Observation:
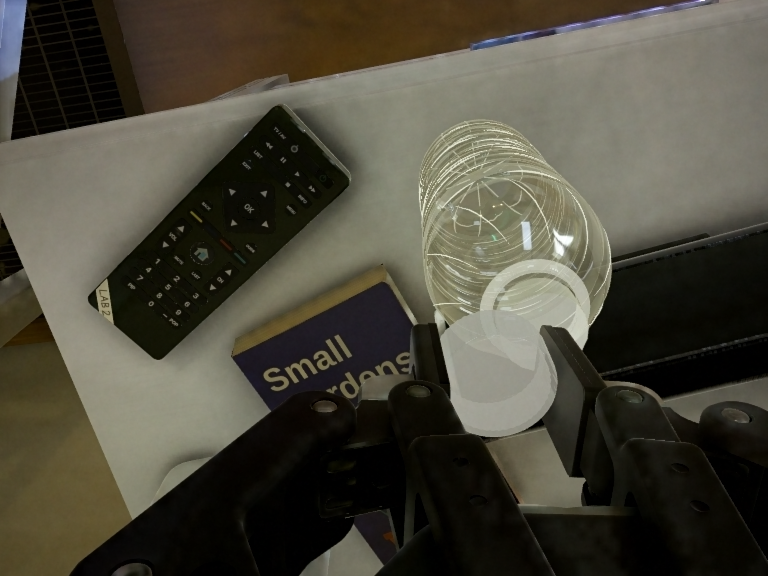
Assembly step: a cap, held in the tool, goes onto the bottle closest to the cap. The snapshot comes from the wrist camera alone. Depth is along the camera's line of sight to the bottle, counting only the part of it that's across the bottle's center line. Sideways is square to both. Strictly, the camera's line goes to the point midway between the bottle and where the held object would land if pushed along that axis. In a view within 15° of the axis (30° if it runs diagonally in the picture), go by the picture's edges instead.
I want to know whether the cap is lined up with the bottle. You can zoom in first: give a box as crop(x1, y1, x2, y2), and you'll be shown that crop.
crop(290, 200, 610, 520)
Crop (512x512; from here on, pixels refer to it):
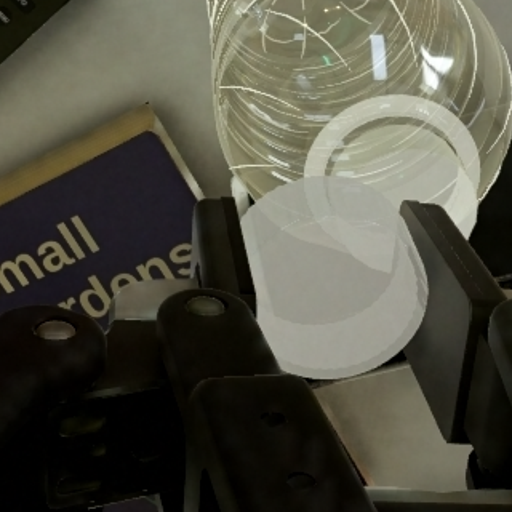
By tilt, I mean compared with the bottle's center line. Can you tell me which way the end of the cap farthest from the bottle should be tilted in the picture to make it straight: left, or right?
Left
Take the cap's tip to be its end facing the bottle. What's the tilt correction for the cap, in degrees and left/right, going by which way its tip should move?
2° right
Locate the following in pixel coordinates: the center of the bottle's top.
(406, 213)
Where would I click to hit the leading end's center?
(318, 257)
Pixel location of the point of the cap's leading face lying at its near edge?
(291, 179)
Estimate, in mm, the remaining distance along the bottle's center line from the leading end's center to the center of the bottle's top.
13.6 mm
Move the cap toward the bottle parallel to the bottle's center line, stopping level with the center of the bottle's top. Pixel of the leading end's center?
(309, 218)
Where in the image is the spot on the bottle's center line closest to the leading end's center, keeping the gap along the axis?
(423, 252)
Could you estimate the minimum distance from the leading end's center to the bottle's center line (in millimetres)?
16.5 mm
